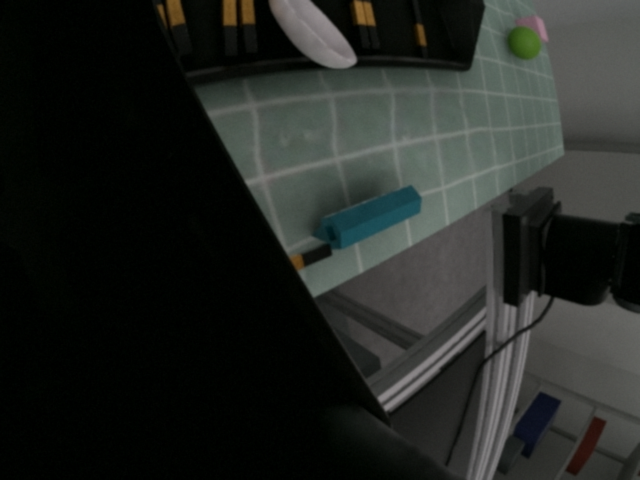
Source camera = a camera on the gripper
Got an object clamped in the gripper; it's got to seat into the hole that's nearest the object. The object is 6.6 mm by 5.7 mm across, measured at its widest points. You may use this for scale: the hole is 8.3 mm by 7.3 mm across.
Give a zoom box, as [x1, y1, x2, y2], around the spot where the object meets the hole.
[280, 190, 380, 290]
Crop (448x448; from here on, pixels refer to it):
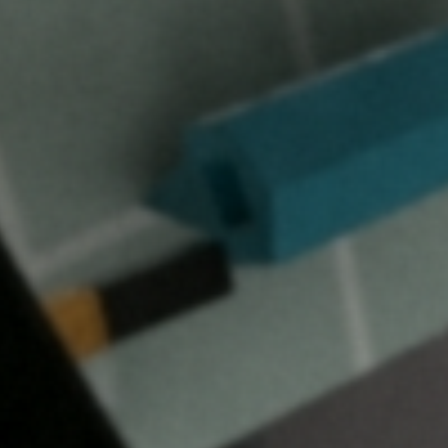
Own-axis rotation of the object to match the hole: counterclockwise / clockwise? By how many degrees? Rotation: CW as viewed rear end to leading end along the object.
Can't tell exactly from this view: probably between 14° clockwise and 21° counterclockwise. A closer look or another angle would help.
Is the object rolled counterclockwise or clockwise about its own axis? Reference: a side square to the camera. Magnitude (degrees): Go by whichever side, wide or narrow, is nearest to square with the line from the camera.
Unclear from this view: probably between 43° clockwise and 8° clockwise. I'd look again from closer, or from another side.
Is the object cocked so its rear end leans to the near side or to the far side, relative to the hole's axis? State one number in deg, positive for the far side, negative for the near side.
-11
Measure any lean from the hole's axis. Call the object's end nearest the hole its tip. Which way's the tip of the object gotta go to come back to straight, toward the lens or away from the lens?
Toward
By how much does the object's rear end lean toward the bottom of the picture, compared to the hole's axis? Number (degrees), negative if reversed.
-2
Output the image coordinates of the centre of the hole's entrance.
[228, 196]
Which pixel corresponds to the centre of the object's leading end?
[218, 264]
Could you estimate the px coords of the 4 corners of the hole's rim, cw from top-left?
[200, 163], [232, 158], [257, 230], [224, 232]
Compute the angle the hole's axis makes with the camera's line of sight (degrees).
63°
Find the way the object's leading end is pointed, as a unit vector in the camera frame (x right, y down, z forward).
[0.76, -0.28, 0.59]
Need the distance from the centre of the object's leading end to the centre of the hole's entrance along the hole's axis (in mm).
4.4 mm
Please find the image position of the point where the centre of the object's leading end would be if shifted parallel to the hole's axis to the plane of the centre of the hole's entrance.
[251, 249]
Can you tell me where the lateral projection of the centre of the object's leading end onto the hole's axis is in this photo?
[195, 210]
